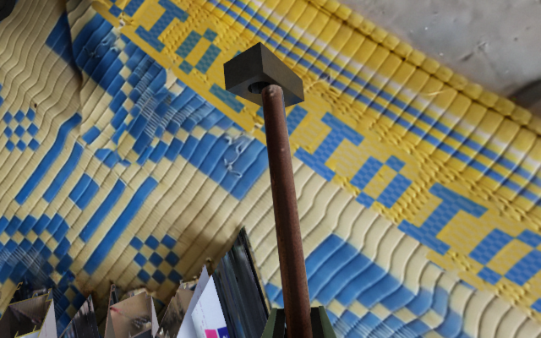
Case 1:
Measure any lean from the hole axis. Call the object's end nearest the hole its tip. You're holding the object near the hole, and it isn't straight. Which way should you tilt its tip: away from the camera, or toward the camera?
toward
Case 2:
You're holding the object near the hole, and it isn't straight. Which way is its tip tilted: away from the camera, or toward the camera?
away
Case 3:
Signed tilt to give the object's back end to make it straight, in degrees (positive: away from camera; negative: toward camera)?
+6°
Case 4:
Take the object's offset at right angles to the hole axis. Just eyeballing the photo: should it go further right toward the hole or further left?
It should go further left.
